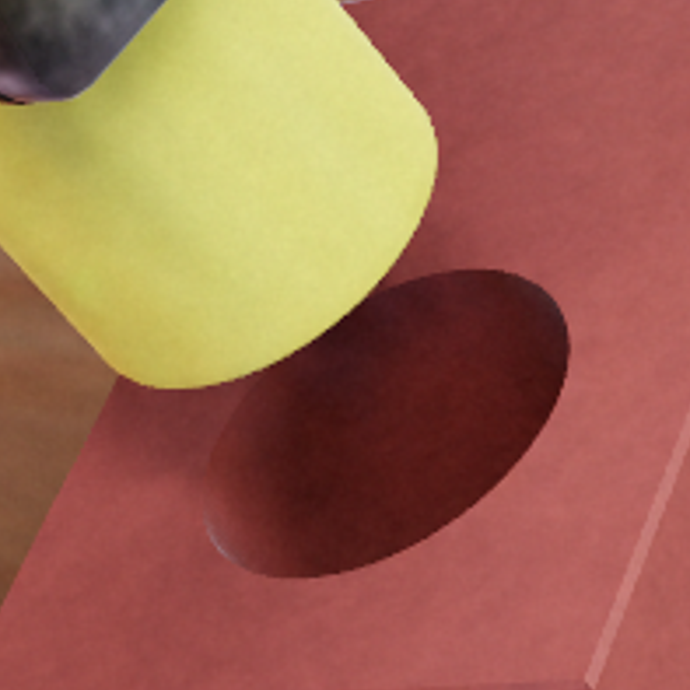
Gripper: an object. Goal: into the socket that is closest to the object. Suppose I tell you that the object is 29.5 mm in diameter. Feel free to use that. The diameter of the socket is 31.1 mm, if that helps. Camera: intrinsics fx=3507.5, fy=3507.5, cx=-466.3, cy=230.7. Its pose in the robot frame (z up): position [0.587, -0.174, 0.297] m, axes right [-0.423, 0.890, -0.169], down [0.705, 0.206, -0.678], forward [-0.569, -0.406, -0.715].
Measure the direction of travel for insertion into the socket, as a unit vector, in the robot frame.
[0.00, 0.53, -0.85]
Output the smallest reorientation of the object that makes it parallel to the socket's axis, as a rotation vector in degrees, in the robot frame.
[0, -4, -2]
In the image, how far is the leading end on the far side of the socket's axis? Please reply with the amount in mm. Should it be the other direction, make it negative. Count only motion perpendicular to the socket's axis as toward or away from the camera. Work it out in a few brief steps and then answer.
Leading end at (261, 233), socket at (380, 420)
Gap along the axis ≈ 17.6 mm
Pushed straight in, it lands at (384, 392)
Its miss has a component of 20.4 px farther from the camera
Scale that way ≈ 7.52 px/mm
Offset = 20.4 / 7.52 = 2.7 mm
=> 2.7
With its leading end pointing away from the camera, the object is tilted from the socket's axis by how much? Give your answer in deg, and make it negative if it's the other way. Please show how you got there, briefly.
Leading end at (261, 233)
10 mm back along its center line: (186, 146)
If it were straight, that would be at (188, 139)
The difference has a component of 3.9 px closer to the camera
At about 6.65 px/mm, that's 3.9 / 6.65 = 0.6 mm
Its tail end leans asin(0.6 / 10) = 3° that way, so its leading end points farther from the camera
=> 3
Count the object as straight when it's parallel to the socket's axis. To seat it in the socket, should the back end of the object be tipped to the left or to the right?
right
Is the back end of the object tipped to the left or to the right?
left
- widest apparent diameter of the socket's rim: 418 px
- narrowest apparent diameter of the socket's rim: 235 px
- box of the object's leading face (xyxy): [93, 82, 438, 391]
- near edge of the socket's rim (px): (456, 518)
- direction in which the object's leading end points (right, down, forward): [0.64, 0.63, 0.44]
